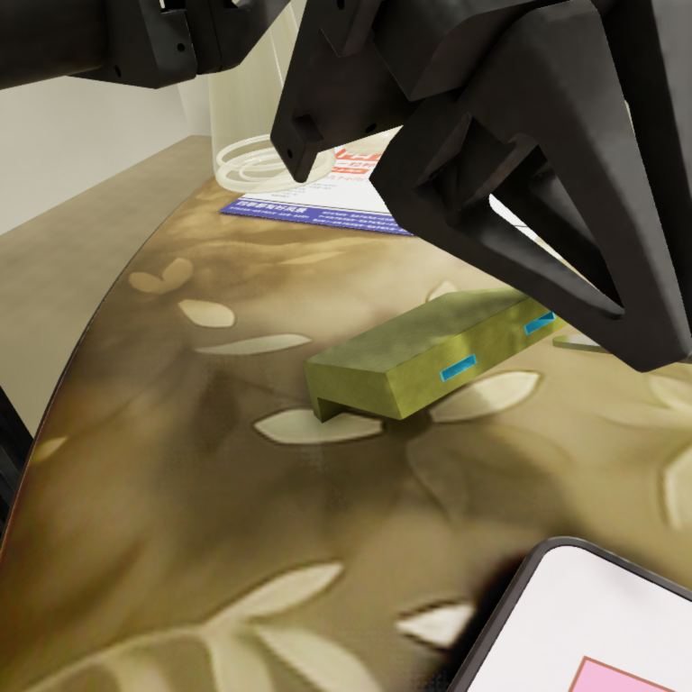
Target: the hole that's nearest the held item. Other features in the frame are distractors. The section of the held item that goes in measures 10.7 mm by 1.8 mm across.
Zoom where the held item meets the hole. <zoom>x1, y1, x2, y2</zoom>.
<zoom>480, 280, 610, 410</zoom>
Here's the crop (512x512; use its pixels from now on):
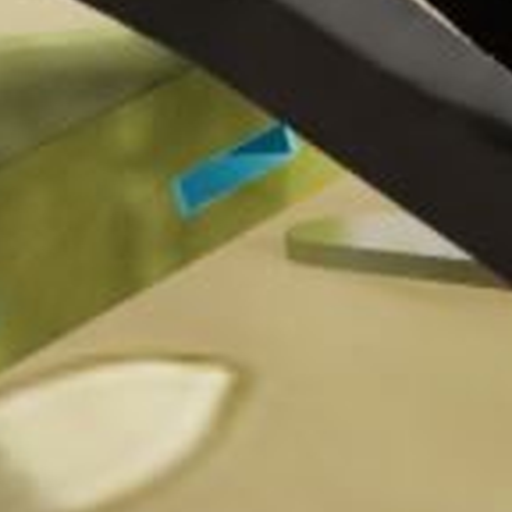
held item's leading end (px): (303, 234)
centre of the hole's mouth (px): (236, 166)
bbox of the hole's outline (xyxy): [178, 122, 292, 212]
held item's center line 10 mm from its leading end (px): (417, 246)
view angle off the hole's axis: 46°
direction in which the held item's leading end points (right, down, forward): [-0.47, -0.10, 0.88]
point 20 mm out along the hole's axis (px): (457, 164)
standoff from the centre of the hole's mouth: 5 mm
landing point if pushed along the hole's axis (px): (250, 232)
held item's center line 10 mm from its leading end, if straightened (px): (414, 236)

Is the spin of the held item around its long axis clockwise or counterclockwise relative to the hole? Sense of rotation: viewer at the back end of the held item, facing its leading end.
clockwise

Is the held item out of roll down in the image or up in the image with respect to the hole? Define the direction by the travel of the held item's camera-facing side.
up

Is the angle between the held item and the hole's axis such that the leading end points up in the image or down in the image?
up

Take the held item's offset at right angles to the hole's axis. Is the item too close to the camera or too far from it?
Too far

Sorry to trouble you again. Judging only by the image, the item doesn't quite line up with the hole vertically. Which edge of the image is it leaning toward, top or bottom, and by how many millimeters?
Bottom, 5 mm

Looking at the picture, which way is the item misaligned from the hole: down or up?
Down
